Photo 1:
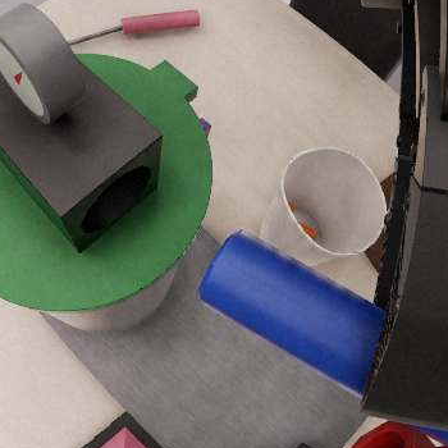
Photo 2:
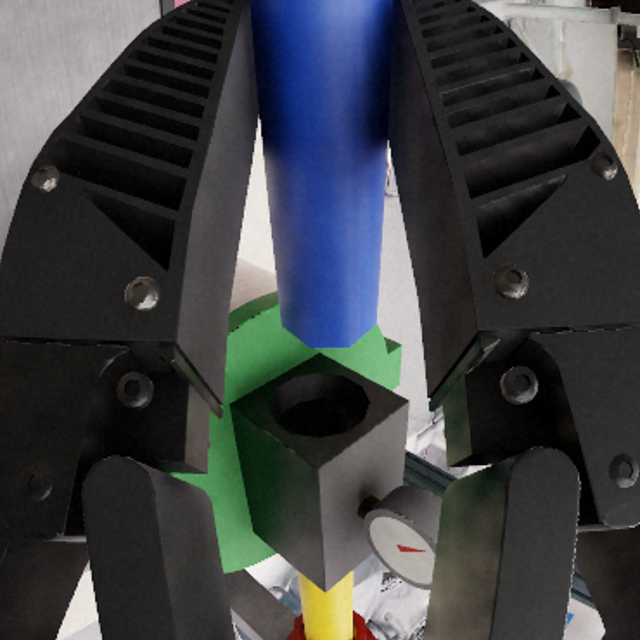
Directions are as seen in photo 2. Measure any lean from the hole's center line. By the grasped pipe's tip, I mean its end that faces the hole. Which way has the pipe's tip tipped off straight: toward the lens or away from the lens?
Away from the lens, by 16°.
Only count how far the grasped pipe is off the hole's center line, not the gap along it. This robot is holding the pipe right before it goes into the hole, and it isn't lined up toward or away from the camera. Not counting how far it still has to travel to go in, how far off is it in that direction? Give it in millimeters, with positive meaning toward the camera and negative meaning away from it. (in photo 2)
+12 mm
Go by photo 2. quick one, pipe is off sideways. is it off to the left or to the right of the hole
to the right
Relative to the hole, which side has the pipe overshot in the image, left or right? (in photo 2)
Right
